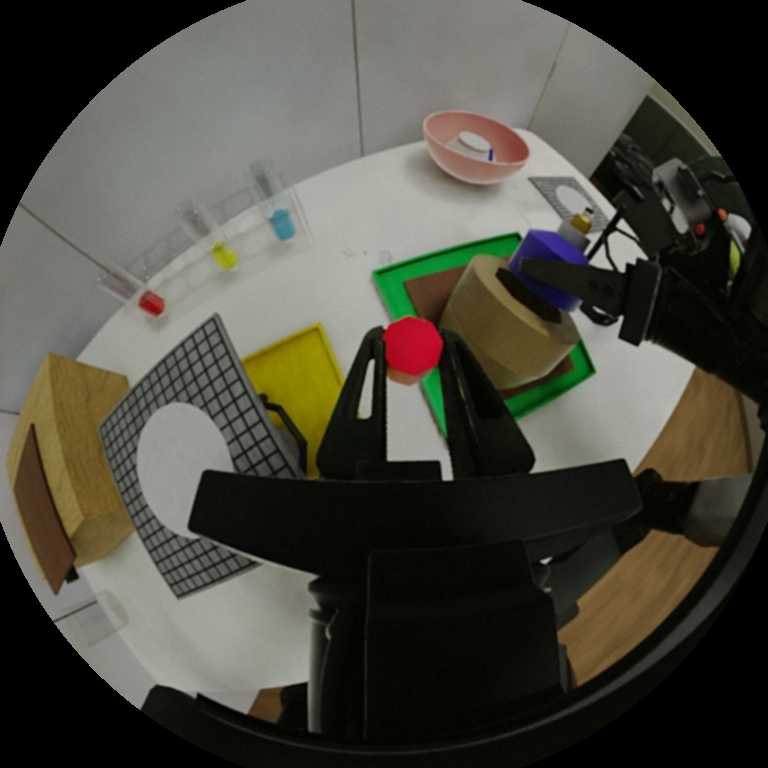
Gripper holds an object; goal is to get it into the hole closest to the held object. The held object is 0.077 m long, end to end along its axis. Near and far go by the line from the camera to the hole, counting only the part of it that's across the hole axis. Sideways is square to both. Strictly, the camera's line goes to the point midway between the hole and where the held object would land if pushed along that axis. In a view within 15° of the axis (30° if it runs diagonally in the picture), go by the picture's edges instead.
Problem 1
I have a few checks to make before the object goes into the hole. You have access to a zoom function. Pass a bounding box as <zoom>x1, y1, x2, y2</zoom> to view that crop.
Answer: <zoom>460, 150, 660, 350</zoom>
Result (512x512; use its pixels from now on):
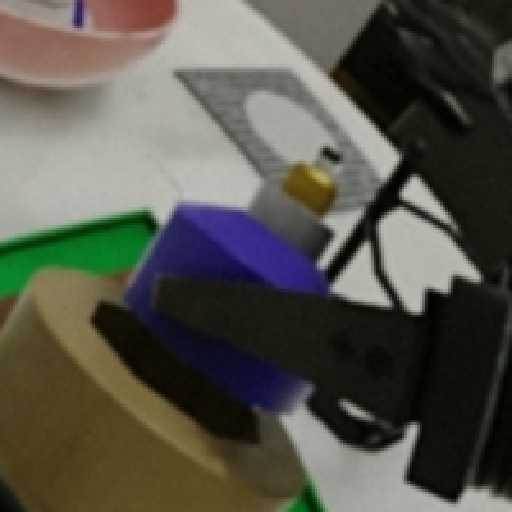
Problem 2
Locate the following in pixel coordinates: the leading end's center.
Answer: (209, 345)
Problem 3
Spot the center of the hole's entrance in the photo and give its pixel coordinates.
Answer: (179, 368)
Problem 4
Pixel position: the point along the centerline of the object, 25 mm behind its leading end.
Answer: (250, 284)
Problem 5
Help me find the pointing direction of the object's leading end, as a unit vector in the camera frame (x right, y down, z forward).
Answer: [-0.28, 0.61, 0.74]
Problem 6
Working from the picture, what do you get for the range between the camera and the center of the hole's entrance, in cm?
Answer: 24.1 cm
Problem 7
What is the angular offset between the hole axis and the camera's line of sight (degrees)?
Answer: 73
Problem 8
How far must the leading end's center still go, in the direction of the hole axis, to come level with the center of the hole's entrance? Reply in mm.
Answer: 11 mm
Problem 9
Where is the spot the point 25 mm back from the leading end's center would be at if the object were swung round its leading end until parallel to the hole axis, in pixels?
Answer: (252, 286)
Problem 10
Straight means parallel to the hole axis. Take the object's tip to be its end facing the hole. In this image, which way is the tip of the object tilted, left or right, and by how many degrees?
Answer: Right, 2 degrees
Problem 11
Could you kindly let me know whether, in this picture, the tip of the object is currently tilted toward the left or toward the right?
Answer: The tip is tilted toward the right.
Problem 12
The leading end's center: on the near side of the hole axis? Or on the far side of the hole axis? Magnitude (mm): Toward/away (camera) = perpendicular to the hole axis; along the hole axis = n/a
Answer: Can't tell exactly from this view: probably between 0 mm and 13 mm to the far side. A closer look or another angle would help.
